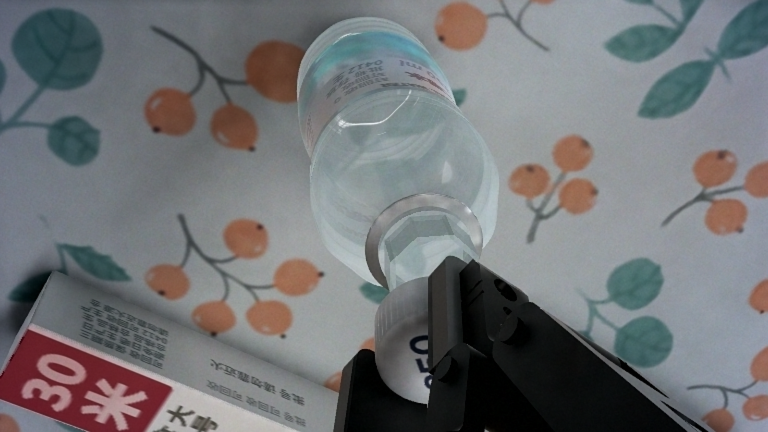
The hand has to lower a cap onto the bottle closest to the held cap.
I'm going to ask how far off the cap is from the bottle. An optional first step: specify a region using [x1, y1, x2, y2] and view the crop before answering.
[310, 152, 590, 432]
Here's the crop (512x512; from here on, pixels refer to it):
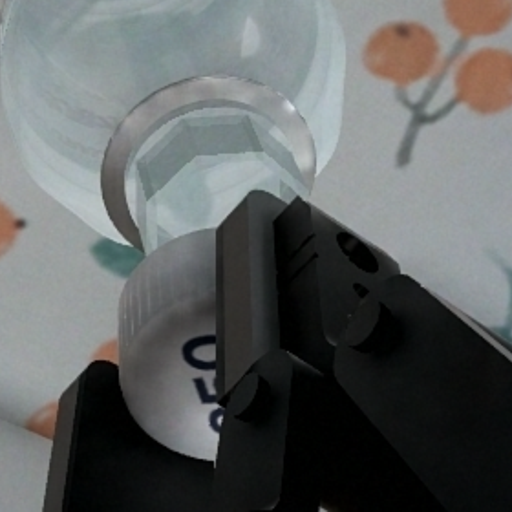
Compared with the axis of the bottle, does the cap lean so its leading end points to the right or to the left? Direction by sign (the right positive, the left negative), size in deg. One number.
6
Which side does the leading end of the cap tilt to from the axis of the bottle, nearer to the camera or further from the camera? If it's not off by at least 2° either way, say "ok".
ok
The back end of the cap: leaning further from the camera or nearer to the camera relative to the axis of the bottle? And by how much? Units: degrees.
0°
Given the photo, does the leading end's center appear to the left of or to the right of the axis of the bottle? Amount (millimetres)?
Left, 4.4 mm
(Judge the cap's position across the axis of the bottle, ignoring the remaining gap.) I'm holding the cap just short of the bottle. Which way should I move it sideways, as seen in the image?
Right.
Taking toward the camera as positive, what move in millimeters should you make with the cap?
10.0 mm
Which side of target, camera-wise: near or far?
Far.
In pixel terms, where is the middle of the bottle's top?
[227, 225]
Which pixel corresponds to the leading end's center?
[223, 313]
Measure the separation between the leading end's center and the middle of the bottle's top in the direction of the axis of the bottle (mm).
5.7 mm
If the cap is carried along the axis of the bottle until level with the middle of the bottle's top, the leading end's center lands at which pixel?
[216, 291]
